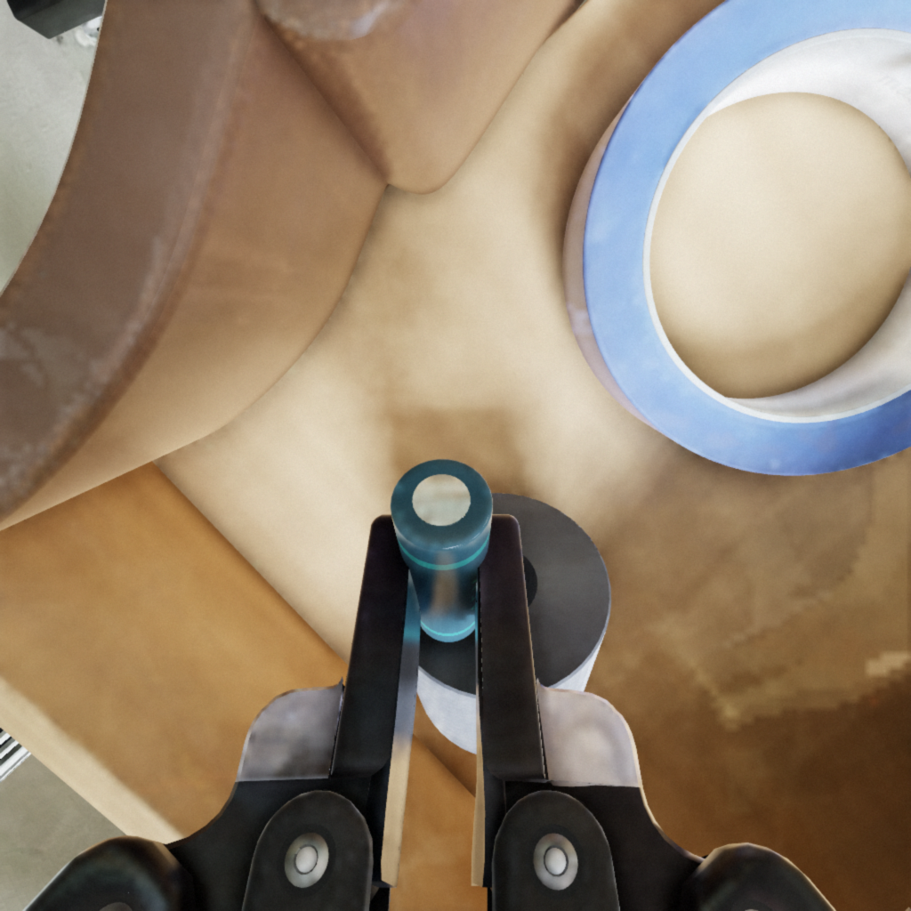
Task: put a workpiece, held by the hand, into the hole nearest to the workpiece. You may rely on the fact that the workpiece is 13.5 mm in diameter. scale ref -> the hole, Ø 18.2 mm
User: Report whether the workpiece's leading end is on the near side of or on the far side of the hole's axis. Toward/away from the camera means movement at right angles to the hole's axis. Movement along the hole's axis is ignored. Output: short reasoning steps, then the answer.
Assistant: Leading end at (449, 611), hole at (496, 581)
Gap along the axis ≈ 1.5 mm
Pushed straight in, it lands at (449, 614)
Its miss has a component of 28.2 px to the near side
Scale that way ≈ 4.27 px/mm
Offset = 28.2 / 4.27 = 6.6 mm
Answer: near side

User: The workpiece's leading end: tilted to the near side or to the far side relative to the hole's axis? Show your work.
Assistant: Leading end at (449, 611)
50 mm back along its center line: (441, 500)
If it were straight, that would be at (420, 457)
The difference has a component of 42.1 px to the near side
At about 5.74 px/mm, that's 42.1 / 5.74 = 7.3 mm
Its tail end leans asin(7.3 / 50) = 8° that way, so its leading end points to the far side
Answer: far side

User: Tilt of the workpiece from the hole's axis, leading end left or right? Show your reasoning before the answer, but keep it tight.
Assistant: Leading end at (449, 611)
50 mm back along its center line: (441, 500)
If it were straight, that would be at (420, 457)
The difference has a component of 18.5 px right
At about 7.37 px/mm, that's 18.5 / 7.37 = 2.5 mm
Its tail end leans asin(2.5 / 50) = 3° that way, so its leading end points left
Answer: left

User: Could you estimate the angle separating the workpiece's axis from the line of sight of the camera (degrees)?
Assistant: 16 deg

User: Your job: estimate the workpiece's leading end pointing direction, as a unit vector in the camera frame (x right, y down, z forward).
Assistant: [0.01, 0.54, 0.84]
